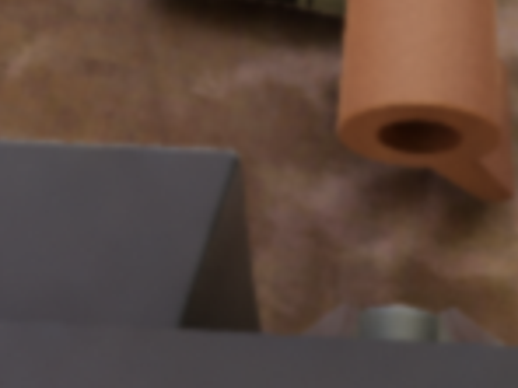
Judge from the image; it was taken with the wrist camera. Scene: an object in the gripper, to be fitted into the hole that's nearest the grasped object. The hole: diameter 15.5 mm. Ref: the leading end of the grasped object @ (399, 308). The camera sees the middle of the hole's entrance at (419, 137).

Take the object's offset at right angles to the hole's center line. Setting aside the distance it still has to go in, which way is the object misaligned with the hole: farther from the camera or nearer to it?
Farther
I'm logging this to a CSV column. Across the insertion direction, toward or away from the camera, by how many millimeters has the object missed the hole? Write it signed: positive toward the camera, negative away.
-4.7
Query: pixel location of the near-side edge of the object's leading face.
(399, 298)
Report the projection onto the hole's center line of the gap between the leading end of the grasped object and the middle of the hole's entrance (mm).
25.4
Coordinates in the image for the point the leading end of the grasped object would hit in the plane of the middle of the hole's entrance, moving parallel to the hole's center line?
(403, 146)
